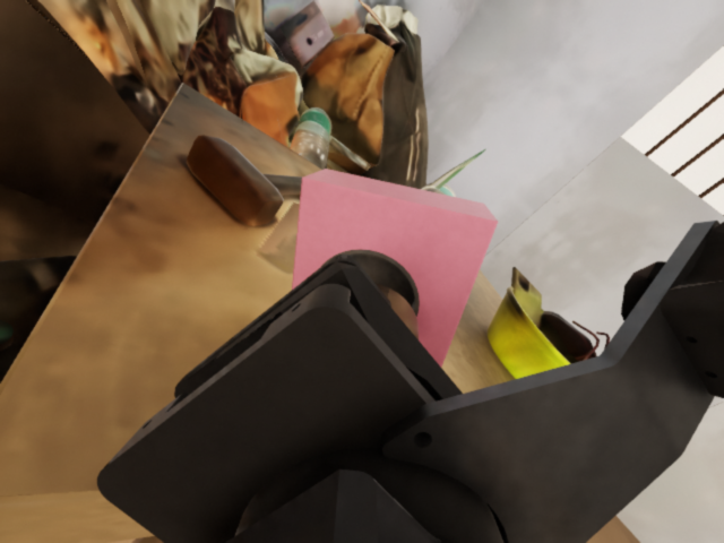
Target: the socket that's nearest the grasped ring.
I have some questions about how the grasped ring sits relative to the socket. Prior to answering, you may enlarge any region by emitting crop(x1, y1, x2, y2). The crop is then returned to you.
crop(260, 200, 460, 400)
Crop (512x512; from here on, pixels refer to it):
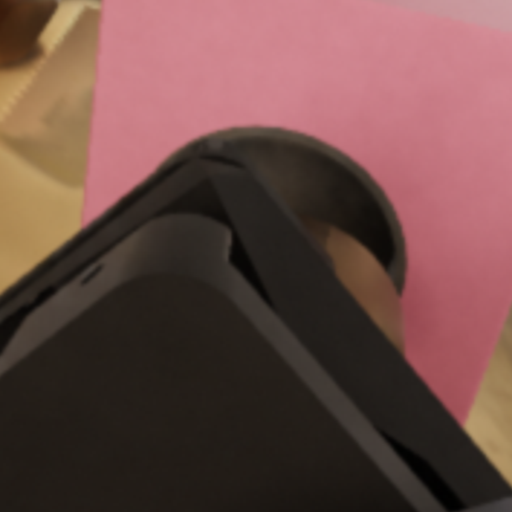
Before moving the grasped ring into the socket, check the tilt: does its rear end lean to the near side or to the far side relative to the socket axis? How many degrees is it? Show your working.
Leading end at [274, 324]
10 mm back along its center line: [266, 352]
If it were straight, that would be at [265, 352]
The difference has a component of 0.7 px to the near side
At about 3.93 px/mm, that's 0.7 / 3.93 = 0.2 mm
Its rear end leans asin(0.2 / 10) = 1° that way, so its leading end points to the far side
=> 1° to the near side
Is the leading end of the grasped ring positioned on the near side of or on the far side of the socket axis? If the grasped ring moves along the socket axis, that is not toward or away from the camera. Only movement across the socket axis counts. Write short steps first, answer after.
Leading end at [274, 324], socket at [264, 257]
Gap along the axis ≈ 10.8 mm
Pushed straight in, it lands at [282, 298]
Its miss has a component of 33.0 px to the far side
Scale that way ≈ 3.74 px/mm
Offset = 33.0 / 3.74 = 8.8 mm
=> Far side
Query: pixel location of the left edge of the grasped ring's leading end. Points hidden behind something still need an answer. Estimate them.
[152, 284]
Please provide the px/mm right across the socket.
4.5
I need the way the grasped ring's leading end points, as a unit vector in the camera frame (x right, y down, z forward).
[0.17, -0.40, 0.90]
